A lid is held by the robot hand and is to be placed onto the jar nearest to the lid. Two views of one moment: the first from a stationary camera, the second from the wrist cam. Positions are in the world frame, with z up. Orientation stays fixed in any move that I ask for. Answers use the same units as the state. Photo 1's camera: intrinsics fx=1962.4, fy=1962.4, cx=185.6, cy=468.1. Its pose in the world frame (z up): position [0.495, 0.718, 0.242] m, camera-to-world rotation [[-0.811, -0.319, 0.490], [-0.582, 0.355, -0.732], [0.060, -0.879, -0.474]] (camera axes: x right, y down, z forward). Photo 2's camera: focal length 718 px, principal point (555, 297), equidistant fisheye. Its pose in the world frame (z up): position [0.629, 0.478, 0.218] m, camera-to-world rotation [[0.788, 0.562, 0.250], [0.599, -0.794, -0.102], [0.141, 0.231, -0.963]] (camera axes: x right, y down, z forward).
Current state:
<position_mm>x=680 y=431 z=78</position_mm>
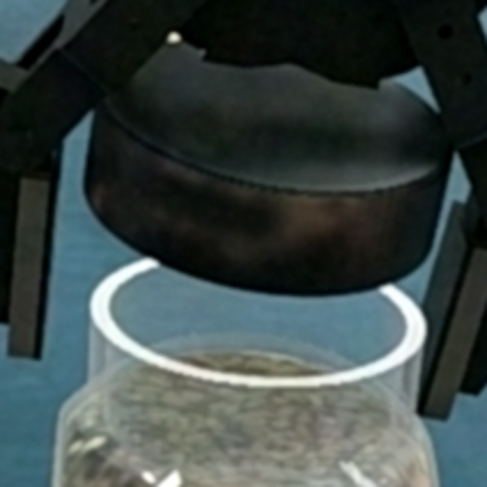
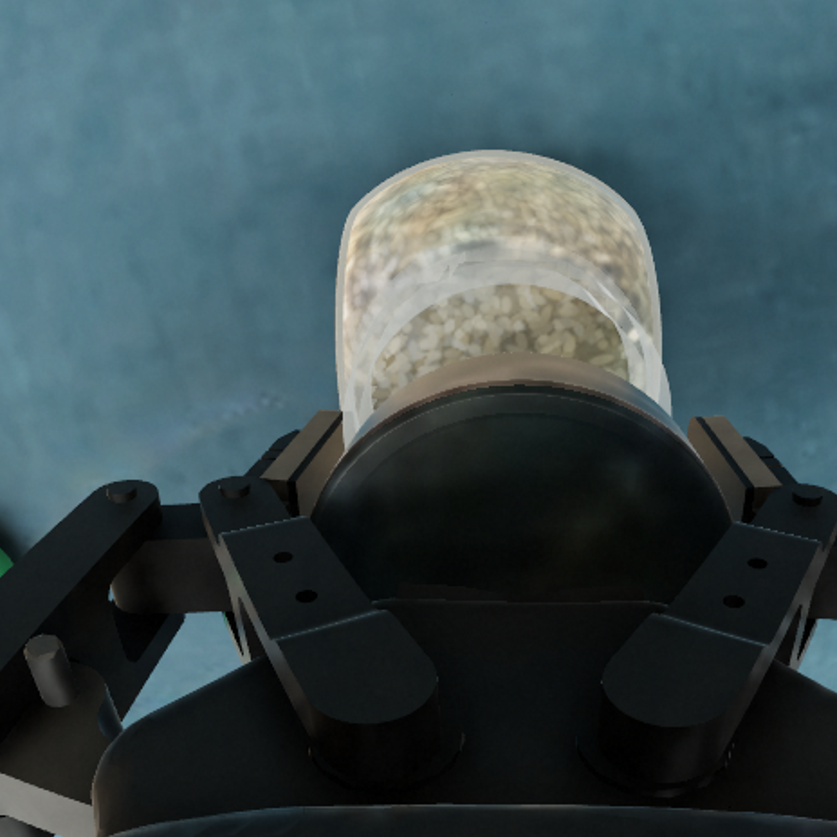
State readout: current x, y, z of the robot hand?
x=680 y=431 z=78
